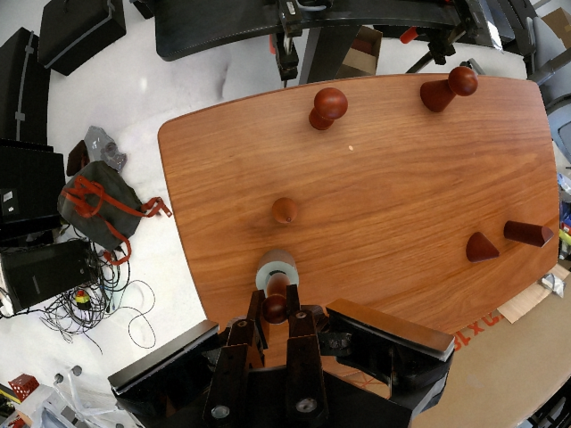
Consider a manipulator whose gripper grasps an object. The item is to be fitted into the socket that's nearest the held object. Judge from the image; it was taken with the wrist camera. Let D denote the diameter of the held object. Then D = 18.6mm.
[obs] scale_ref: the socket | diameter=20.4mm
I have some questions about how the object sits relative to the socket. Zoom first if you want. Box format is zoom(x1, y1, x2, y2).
zoom(240, 240, 340, 340)
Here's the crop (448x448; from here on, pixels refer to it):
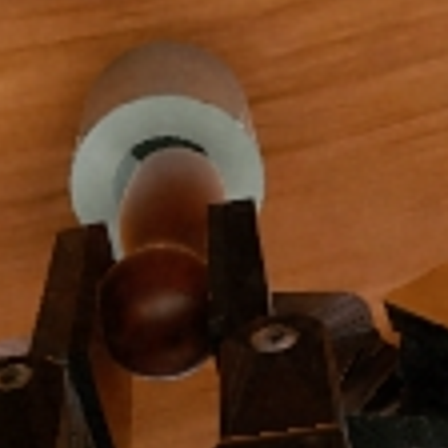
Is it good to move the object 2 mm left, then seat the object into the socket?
No. Tilt the object's tail end 2.3° right and 6.4° to the far side, pivoting on its leading end. Then make that move, and slide it straight in.
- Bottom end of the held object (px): (176, 192)
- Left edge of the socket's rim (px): (112, 188)
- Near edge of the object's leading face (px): (175, 145)
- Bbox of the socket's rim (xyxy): [113, 136, 221, 236]
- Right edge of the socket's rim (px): (221, 185)
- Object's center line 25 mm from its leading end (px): (172, 230)
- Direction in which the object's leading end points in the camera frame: [0.01, 0.01, 1.00]
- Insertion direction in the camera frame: [-0.04, -0.10, 0.99]
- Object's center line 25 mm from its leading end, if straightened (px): (178, 246)
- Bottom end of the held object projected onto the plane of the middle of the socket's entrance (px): (176, 187)
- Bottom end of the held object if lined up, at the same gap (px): (167, 192)
